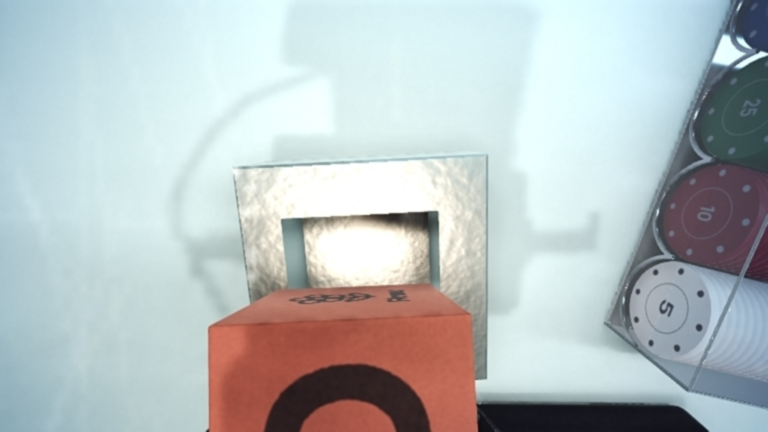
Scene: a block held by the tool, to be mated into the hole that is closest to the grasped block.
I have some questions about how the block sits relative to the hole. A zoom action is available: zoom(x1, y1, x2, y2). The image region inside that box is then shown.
zoom(210, 112, 530, 432)
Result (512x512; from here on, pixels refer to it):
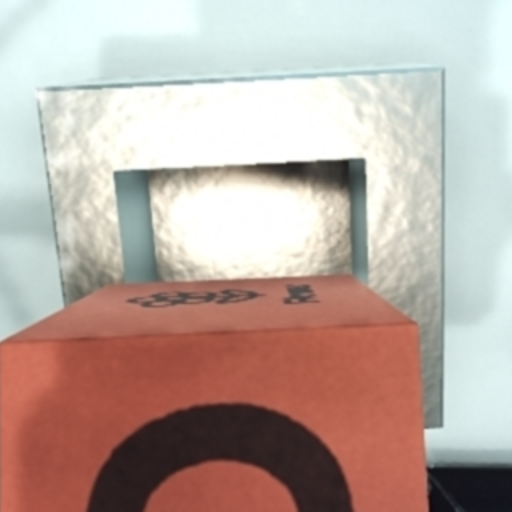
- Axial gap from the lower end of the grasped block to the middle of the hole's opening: 11.9 mm
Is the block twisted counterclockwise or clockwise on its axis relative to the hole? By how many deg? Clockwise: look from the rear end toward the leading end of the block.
Clockwise, 1.0°
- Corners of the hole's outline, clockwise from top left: [112, 170], [365, 157], [370, 383], [137, 395]
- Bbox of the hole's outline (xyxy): [112, 157, 370, 395]
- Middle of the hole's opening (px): [246, 281]
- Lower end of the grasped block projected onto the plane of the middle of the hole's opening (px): [238, 370]
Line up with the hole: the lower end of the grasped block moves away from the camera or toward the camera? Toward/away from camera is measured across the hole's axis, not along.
Toward
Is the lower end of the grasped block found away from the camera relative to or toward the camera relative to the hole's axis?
Away
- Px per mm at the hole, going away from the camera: 4.4
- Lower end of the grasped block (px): [234, 401]
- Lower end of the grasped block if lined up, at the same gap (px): [243, 304]
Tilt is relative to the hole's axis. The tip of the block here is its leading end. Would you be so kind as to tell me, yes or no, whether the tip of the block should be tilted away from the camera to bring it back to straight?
No
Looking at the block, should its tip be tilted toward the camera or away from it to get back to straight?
toward
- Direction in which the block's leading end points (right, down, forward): [-0.03, 0.07, 1.00]
